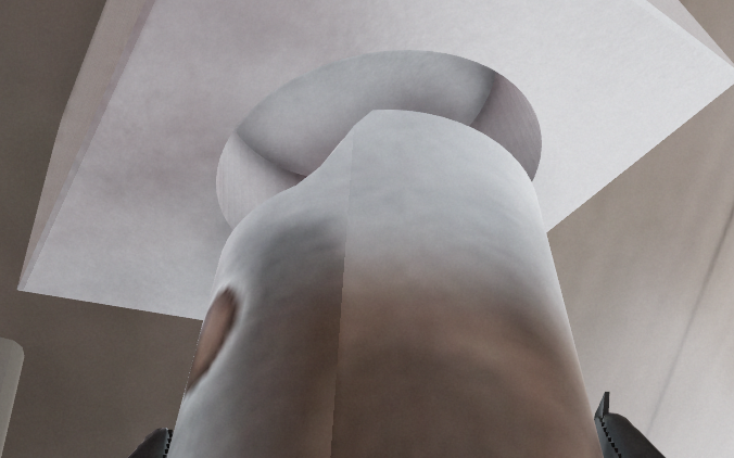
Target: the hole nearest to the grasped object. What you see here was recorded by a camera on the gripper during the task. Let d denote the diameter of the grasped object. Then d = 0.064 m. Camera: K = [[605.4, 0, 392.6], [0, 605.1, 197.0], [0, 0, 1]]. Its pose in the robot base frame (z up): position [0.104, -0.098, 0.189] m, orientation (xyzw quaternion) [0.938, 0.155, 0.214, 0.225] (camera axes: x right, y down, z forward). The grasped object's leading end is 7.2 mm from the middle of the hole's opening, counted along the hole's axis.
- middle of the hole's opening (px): (384, 185)
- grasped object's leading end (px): (387, 233)
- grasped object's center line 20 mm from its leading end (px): (386, 311)
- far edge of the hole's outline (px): (402, 270)
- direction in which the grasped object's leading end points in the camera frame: [0.00, -0.69, 0.72]
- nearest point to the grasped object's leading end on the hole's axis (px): (390, 211)
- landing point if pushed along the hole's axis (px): (381, 207)

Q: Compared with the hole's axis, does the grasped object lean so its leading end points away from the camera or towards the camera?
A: away

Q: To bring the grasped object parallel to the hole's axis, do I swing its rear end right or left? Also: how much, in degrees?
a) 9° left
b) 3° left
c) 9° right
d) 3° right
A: c

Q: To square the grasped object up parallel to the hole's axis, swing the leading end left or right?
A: left

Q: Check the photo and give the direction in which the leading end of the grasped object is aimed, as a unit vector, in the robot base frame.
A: [0.20, 0.33, -0.92]

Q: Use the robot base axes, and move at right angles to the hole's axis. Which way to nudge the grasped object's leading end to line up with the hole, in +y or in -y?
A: +y

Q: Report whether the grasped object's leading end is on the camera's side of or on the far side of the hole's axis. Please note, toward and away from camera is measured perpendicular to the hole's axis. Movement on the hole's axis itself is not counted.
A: far side

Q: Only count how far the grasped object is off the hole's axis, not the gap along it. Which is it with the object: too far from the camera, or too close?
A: Too far from the camera, 7.2 mm.

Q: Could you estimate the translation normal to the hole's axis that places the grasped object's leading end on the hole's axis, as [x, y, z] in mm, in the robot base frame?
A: [-2.9, 6.4, 2.4]

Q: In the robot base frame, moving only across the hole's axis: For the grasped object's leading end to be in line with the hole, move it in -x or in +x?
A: -x
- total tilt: 12°
